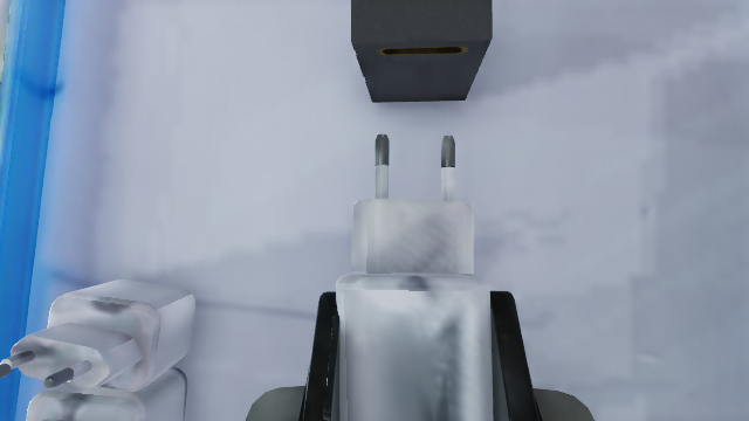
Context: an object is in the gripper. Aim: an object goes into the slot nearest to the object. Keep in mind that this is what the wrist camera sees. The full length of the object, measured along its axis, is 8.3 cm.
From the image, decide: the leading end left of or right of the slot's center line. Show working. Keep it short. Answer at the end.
Leading end at [415, 134], slot at [422, 50]
Gap along the axis ≈ 26.7 mm
Pushed straight in, it lands at [414, 39]
Its miss has a component of 7.7 px left
Scale that way ≈ 3.48 px/mm
Offset = 7.7 / 3.48 = 2.2 mm
Answer: Left

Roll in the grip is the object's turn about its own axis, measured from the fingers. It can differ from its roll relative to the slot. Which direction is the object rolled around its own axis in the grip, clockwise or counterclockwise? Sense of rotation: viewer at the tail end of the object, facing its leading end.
Clockwise

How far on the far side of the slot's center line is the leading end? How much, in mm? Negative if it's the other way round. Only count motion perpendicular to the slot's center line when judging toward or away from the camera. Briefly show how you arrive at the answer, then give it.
Leading end at [415, 134], slot at [422, 50]
Gap along the axis ≈ 26.7 mm
Pushed straight in, it lands at [414, 39]
Its miss has a component of 11.7 px toward the camera
Scale that way ≈ 1.18 px/mm
Offset = 11.7 / 1.18 = 9.9 mm
Answer: -9.9

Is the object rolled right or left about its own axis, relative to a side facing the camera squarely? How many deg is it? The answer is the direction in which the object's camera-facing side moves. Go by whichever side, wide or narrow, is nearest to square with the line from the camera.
Right, 6 degrees

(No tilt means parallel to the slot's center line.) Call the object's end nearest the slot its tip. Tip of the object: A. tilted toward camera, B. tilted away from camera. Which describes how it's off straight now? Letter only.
B

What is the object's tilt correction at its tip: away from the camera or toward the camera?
The tip needs 6° toward the camera.
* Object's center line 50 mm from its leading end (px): [414, 317]
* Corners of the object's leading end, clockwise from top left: [375, 132], [455, 133], [453, 137], [375, 135]
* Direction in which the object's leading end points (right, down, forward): [0.01, -0.99, 0.11]
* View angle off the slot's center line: 72 degrees
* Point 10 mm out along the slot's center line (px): [422, 84]
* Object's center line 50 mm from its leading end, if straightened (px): [416, 314]
